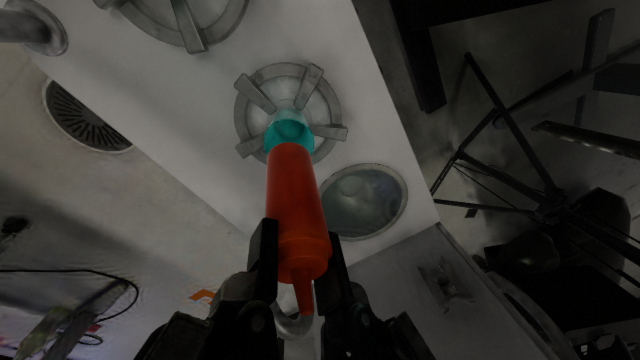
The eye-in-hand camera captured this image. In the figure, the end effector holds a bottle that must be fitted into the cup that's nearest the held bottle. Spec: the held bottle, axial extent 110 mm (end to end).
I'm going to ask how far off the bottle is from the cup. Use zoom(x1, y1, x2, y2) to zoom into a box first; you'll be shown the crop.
zoom(180, 40, 460, 320)
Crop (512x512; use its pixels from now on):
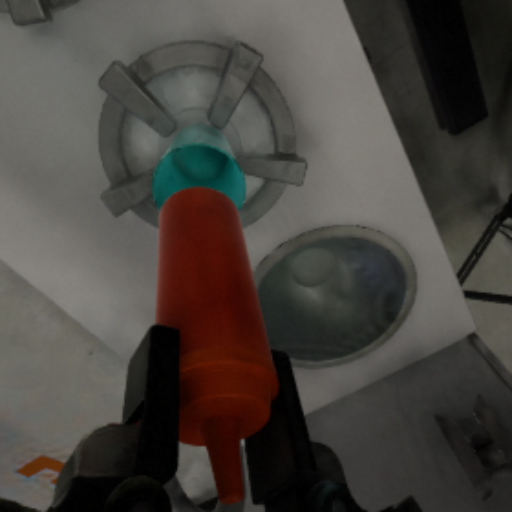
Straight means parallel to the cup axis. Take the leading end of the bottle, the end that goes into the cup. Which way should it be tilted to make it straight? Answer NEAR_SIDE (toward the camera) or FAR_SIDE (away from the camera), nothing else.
FAR_SIDE
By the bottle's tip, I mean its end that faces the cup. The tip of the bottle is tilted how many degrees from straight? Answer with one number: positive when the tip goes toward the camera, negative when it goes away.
+11.5°
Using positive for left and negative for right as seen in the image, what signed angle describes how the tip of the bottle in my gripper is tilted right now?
1.6°
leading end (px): (199, 219)
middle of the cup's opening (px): (199, 190)
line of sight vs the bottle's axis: 37.2°
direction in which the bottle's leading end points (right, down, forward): [-0.11, -0.68, 0.73]
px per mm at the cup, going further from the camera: 1.8
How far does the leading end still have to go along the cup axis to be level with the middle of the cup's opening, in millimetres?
Hard to tell at this size: roughly 26 to 47 mm. A closer look would help.
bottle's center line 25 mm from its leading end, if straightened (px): (198, 247)
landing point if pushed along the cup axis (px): (200, 190)
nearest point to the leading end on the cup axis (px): (198, 219)
